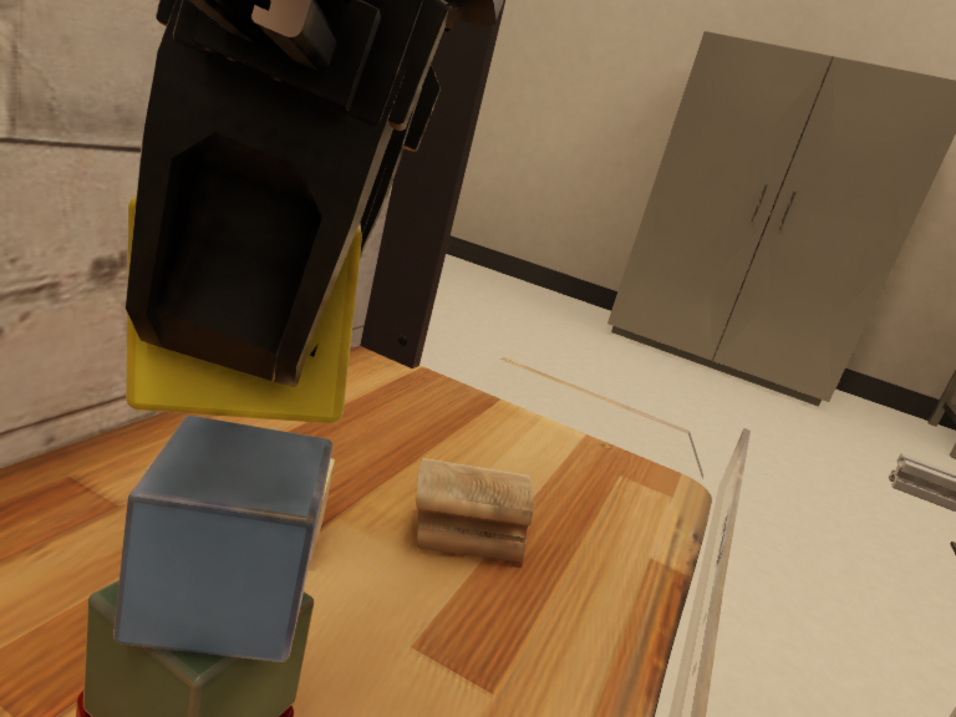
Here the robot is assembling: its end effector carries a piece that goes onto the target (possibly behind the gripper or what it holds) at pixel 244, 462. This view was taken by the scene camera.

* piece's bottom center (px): [250, 385]
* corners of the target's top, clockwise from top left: [185, 411], [334, 437], [315, 522], [125, 494]
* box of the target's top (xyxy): [125, 411, 334, 522]
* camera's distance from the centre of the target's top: 12.7 cm
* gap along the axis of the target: 18 mm
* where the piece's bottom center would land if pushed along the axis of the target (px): [236, 480]
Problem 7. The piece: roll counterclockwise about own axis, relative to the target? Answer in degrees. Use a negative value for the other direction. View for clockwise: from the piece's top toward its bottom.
4
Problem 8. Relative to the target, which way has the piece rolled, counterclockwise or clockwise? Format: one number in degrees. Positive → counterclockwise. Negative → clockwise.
4
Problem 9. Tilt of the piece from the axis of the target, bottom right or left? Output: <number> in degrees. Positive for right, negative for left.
4
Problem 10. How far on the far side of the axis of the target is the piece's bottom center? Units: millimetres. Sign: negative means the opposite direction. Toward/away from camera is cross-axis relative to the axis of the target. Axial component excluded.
-6
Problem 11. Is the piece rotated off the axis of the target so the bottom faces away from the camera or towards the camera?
towards
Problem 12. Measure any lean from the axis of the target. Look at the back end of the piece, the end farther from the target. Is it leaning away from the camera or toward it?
Away
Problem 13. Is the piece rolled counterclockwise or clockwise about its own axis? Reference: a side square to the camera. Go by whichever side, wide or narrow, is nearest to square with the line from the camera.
clockwise
